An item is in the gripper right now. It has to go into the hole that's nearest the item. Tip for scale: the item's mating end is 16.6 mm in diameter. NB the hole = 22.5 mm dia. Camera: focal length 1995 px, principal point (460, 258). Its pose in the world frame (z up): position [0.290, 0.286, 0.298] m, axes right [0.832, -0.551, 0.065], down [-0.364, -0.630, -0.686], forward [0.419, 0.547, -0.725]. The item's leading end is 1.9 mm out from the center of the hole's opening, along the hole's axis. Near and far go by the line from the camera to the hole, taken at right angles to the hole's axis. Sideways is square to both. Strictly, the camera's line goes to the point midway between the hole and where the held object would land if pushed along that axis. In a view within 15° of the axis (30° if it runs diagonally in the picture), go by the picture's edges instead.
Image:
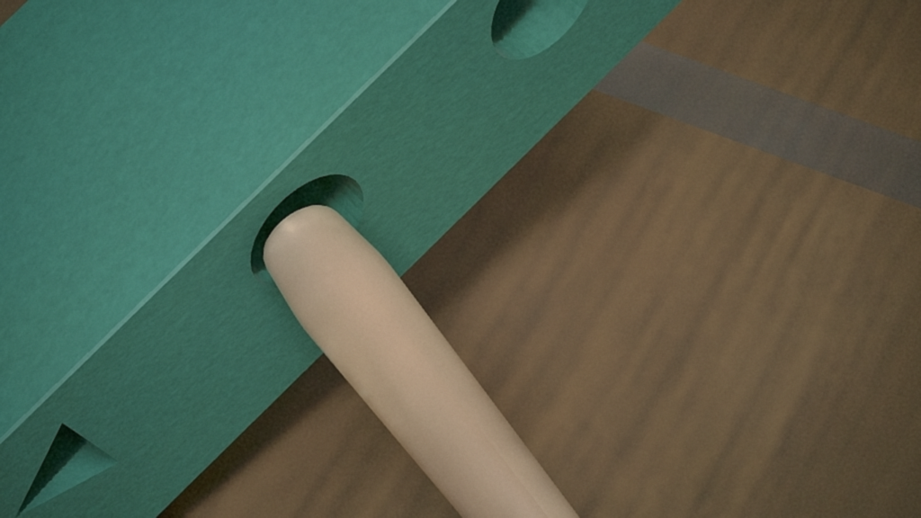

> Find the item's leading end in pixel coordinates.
(291, 227)
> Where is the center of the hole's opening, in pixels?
(307, 231)
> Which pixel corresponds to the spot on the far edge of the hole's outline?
(334, 258)
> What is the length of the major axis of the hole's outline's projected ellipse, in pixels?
140 px
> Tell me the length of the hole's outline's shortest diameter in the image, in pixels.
78 px
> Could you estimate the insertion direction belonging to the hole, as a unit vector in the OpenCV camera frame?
[-0.63, -0.59, 0.50]
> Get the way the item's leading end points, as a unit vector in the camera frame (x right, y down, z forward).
[-0.60, -0.72, 0.35]
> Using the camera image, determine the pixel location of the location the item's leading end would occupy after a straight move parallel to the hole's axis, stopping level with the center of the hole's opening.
(284, 220)
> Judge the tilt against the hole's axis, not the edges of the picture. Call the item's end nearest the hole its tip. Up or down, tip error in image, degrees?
Up 6°
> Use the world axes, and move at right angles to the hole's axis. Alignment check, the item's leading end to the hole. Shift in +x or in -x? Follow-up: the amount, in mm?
+x, 4.6 mm
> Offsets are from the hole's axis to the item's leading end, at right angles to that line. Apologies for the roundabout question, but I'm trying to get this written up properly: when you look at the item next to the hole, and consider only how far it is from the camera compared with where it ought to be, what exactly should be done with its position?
Move it farther from the camera
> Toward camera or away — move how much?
7.0 mm away from the camera.
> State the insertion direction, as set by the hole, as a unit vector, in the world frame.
[-0.10, 1.00, 0.00]
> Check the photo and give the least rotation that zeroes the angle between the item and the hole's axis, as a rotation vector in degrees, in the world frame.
[-12, -1, 1]
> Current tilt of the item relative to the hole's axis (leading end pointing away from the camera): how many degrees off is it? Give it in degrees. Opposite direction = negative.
-10
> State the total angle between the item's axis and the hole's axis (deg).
12°
